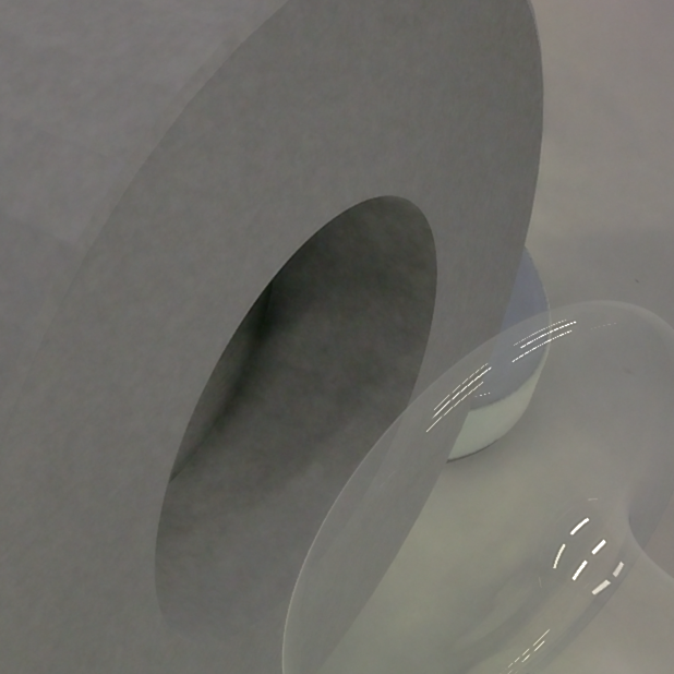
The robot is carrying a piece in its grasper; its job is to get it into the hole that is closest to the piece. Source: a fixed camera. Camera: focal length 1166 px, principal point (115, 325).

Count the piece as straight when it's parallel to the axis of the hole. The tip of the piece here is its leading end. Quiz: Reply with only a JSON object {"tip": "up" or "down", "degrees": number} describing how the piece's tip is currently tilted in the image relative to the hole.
{"tip": "up", "degrees": 10}

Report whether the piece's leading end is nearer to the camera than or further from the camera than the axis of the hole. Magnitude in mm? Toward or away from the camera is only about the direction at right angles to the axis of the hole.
8.9 mm nearer

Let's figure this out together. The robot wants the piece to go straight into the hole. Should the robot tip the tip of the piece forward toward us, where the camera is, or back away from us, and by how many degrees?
Forward toward us, 14 degrees.

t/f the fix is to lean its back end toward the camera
false
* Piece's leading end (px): (482, 529)
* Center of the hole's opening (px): (310, 427)
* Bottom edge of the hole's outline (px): (199, 643)
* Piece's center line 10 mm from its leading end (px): (556, 587)
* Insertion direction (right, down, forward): [-0.75, -0.38, 0.54]
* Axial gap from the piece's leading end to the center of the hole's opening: 26.2 mm
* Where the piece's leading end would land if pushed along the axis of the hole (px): (280, 424)
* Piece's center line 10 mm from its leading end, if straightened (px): (571, 575)
